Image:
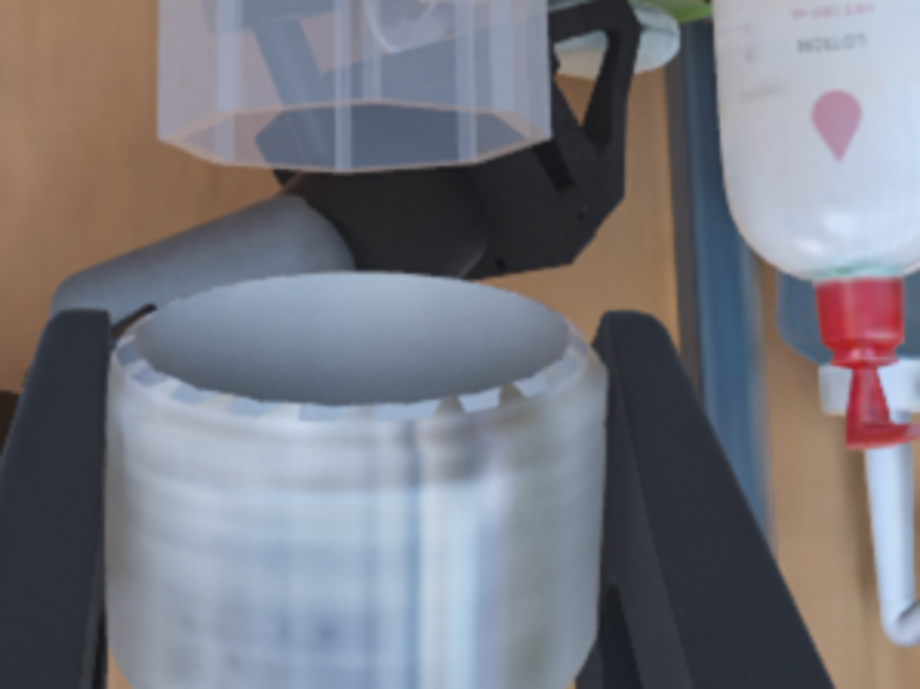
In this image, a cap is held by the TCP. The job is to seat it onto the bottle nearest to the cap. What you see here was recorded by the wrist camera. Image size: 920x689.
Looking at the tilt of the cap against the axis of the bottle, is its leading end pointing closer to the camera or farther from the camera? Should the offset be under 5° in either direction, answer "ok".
Closer
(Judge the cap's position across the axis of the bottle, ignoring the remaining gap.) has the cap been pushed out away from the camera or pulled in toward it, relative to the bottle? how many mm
pulled in toward the camera, 6.0 mm
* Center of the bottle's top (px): [356, 138]
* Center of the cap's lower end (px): [353, 332]
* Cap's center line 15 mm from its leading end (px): [353, 577]
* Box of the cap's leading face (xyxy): [116, 267, 588, 411]
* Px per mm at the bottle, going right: 16.3
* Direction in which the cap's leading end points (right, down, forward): [0.01, -0.99, -0.17]
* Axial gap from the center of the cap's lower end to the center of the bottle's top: 0.0125 m
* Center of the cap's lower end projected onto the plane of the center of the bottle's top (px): [350, 119]
